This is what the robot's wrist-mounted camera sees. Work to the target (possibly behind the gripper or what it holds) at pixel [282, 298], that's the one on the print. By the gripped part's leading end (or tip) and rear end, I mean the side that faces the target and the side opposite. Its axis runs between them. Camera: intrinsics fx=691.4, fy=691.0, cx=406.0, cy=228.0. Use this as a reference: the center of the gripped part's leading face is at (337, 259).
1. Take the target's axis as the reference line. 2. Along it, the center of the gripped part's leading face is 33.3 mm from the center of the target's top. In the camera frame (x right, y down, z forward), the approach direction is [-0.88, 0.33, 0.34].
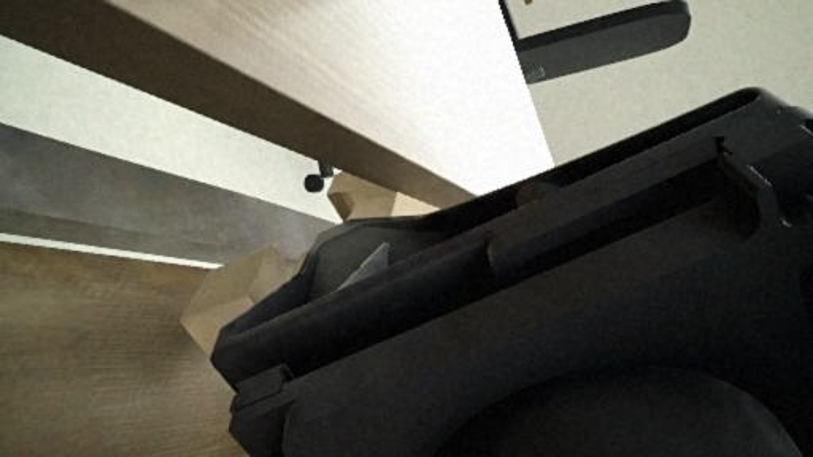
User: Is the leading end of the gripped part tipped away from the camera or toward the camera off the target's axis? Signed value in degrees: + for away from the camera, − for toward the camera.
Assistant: 0
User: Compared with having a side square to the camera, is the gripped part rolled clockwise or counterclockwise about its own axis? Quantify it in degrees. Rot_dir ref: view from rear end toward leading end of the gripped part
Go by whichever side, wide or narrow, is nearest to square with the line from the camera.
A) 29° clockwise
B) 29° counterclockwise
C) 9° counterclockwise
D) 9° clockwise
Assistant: B
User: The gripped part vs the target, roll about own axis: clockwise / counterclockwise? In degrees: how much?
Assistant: 0°
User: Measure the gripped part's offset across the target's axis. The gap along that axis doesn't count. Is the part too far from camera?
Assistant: No
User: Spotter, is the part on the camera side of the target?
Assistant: Yes
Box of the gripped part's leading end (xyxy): [286, 174, 374, 361]
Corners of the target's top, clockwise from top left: (272, 242), (313, 299), (293, 356), (246, 296)
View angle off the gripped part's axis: 64°
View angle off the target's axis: 59°
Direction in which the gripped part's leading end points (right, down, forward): [-0.88, 0.32, 0.34]
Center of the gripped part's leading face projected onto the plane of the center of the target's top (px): (251, 291)
